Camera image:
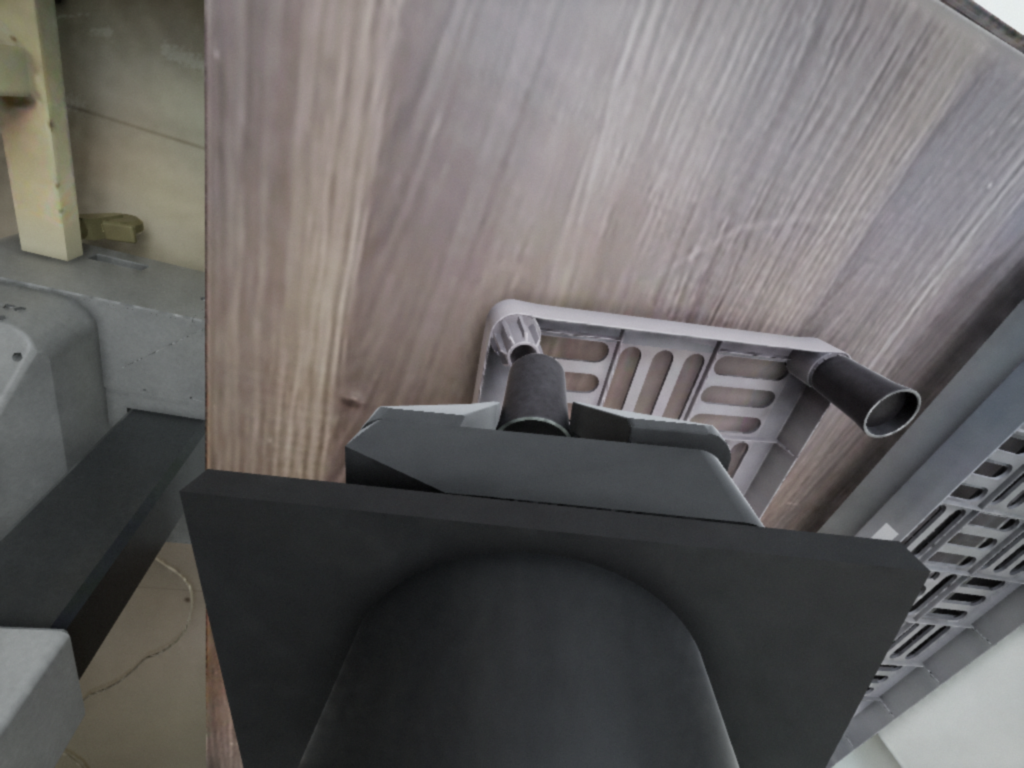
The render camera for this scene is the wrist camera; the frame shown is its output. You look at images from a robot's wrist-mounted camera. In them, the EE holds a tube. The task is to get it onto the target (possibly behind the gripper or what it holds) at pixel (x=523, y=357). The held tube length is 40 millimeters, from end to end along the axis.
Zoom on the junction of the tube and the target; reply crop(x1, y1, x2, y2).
crop(470, 340, 620, 490)
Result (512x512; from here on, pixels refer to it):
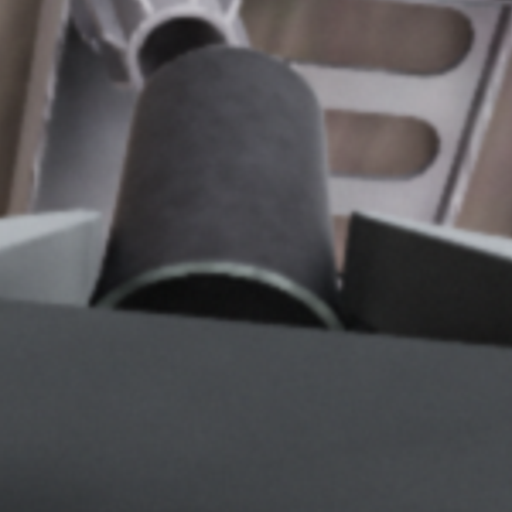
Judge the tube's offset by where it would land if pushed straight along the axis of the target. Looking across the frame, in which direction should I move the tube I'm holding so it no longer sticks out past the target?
To the left.
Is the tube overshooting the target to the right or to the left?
right
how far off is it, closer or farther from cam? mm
farther, 3.4 mm
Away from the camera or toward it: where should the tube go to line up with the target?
Toward it
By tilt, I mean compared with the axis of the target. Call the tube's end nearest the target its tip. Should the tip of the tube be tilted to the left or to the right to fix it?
The tip should be tilted to the left.
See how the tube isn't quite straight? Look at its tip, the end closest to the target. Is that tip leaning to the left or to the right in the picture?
Right
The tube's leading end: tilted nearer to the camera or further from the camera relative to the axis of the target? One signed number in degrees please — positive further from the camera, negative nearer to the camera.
-4
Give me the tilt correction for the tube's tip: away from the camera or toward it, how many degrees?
Away from the camera, 4°
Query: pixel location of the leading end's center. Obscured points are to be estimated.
[228, 117]
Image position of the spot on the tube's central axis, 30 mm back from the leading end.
[218, 294]
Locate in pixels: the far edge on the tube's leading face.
[256, 187]
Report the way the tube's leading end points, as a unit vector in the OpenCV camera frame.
[0.08, -0.63, 0.77]
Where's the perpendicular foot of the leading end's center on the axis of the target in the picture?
[199, 102]
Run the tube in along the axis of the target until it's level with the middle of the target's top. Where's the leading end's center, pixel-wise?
[212, 74]
